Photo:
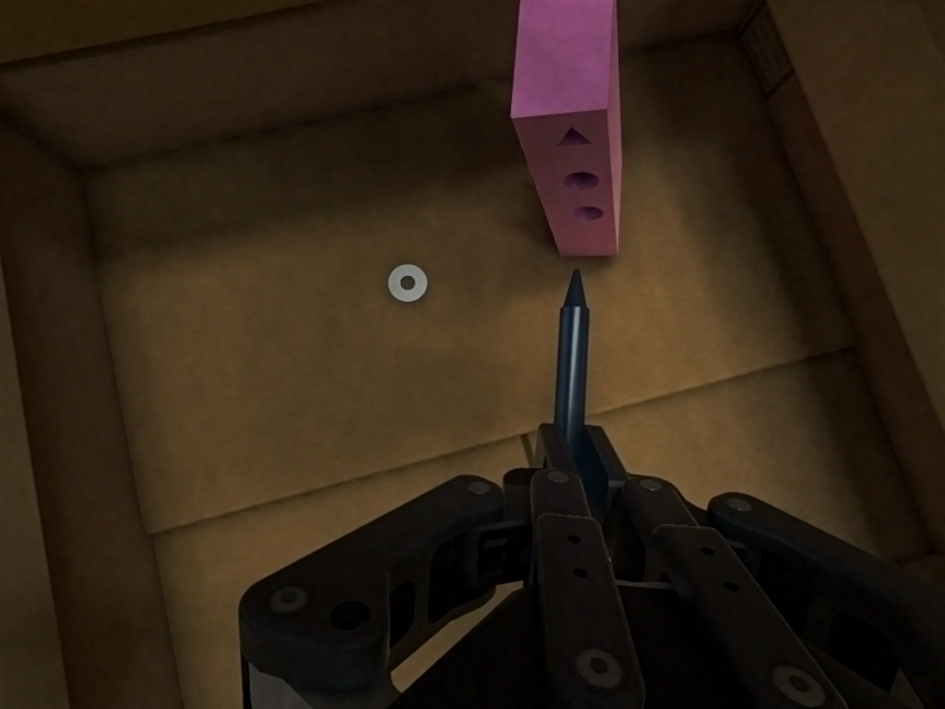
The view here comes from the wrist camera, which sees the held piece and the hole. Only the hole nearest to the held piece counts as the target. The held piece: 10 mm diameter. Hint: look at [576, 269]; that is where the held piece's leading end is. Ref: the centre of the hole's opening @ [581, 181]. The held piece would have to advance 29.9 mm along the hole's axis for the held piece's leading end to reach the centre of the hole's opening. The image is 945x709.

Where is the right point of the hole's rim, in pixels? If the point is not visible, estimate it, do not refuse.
[600, 181]

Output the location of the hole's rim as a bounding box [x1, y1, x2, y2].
[562, 172, 600, 190]

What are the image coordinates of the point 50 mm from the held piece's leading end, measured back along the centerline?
[569, 415]

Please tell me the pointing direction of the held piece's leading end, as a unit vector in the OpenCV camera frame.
[0.08, -0.98, 0.17]

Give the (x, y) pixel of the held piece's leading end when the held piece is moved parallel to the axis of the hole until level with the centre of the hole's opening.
[581, 187]

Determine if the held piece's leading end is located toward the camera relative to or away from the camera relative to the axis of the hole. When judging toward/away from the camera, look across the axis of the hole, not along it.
Away

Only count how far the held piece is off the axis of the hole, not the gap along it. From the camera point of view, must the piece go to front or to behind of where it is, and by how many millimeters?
To front, 4 mm

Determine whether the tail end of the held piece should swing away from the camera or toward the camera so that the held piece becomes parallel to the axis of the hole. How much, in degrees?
0 degrees

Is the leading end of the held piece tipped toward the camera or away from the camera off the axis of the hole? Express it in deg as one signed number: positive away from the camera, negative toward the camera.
0
